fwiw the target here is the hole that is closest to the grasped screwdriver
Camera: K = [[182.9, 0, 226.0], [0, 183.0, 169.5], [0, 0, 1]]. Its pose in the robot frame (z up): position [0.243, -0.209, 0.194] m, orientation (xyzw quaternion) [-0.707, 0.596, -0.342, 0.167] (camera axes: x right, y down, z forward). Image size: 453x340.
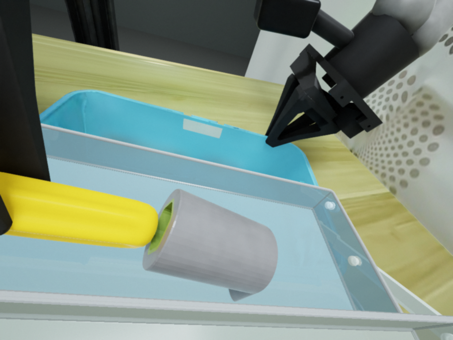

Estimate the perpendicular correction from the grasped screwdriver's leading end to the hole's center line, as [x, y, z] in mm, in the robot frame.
[-0.3, -1.5, 4.3]
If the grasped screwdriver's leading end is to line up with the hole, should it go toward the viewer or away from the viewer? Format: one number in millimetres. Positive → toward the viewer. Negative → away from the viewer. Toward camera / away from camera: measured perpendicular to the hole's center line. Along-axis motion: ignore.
4
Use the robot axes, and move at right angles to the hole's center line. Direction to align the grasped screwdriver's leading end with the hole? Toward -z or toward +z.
+z
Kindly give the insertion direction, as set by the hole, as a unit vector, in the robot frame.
[0.00, -0.94, -0.33]
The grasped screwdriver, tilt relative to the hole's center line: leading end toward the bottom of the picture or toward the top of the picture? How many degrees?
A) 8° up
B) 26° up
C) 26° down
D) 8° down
A
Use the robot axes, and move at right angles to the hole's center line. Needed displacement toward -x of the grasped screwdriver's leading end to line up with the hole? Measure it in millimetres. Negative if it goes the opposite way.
0
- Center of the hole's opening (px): [161, 225]
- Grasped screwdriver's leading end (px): [155, 227]
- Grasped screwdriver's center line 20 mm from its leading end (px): [100, 218]
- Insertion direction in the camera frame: [0.81, 0.43, 0.40]
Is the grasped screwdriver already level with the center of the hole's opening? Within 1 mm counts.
Yes
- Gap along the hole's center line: 1 mm
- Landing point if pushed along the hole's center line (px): [157, 228]
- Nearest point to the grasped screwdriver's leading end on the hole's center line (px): [159, 224]
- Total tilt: 8°
